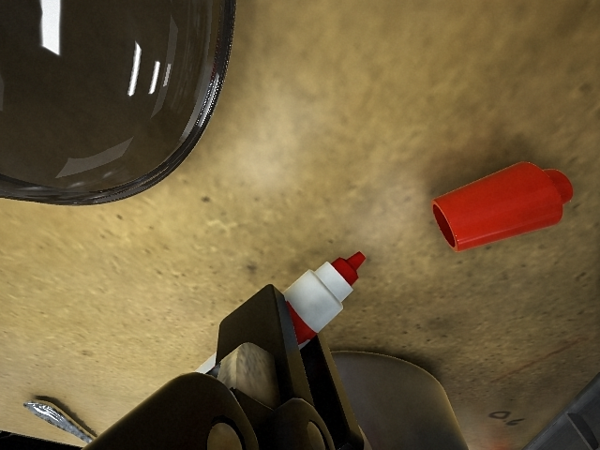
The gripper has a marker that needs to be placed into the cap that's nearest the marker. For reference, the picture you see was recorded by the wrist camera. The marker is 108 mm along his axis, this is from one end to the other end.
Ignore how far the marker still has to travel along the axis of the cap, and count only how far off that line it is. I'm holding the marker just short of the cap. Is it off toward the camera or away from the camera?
It's off away from the camera.

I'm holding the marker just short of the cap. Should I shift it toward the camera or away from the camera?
I should shift it toward the camera.

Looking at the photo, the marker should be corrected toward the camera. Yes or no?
Yes

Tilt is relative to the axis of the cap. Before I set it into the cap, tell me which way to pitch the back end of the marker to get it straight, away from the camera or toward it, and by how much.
Away from the camera by 17°

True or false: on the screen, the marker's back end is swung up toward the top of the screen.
False
